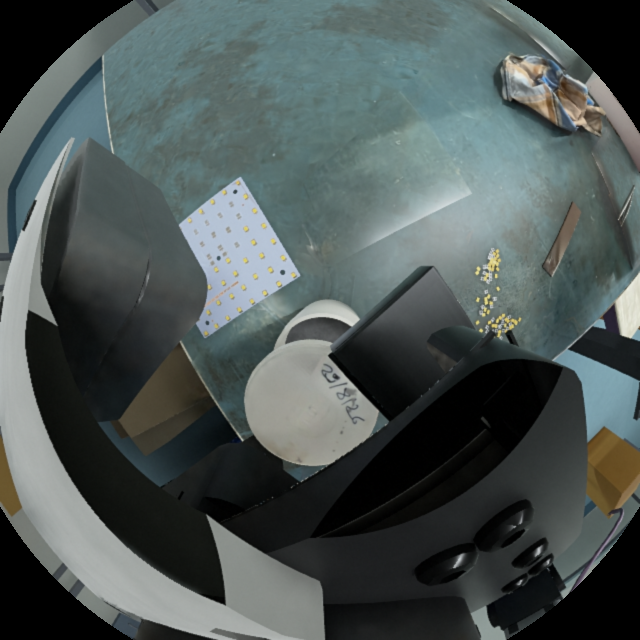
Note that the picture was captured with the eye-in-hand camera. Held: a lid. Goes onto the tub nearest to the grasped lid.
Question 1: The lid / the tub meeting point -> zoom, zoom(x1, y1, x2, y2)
zoom(200, 290, 470, 560)
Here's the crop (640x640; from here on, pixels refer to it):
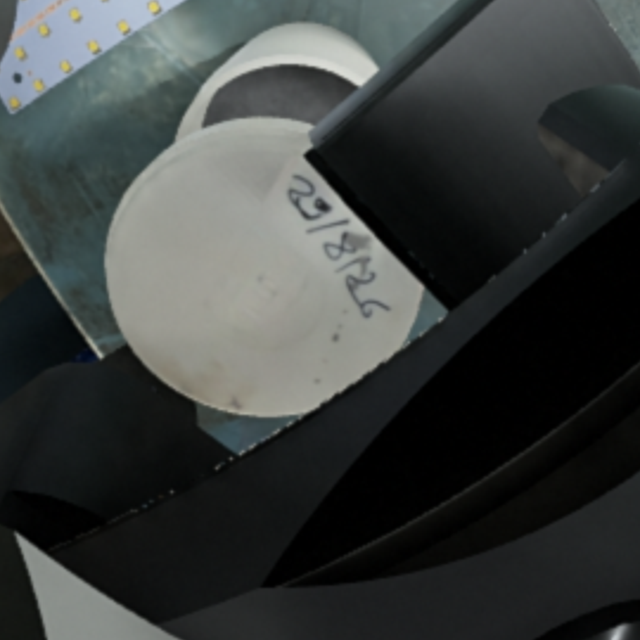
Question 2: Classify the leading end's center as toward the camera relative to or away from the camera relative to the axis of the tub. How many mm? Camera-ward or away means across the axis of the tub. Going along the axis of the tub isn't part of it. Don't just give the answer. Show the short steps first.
Leading end at (265, 261), tub at (290, 175)
Gap along the axis ≈ 11.6 mm
Pushed straight on, it lands at (270, 237)
Its miss has a component of 65.1 px away from the camera
Scale that way ≈ 4.1 px/mm
Offset = 65.1 / 4.1 = 15.9 mm
So: away, 15.9 mm
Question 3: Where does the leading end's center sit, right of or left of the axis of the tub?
left
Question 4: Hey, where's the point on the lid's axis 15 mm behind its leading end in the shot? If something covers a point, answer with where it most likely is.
(260, 295)
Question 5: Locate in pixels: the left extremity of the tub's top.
(172, 150)
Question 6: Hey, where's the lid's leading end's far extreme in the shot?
(241, 378)
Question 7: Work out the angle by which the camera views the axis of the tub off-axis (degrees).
20°
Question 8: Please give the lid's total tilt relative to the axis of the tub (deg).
4°
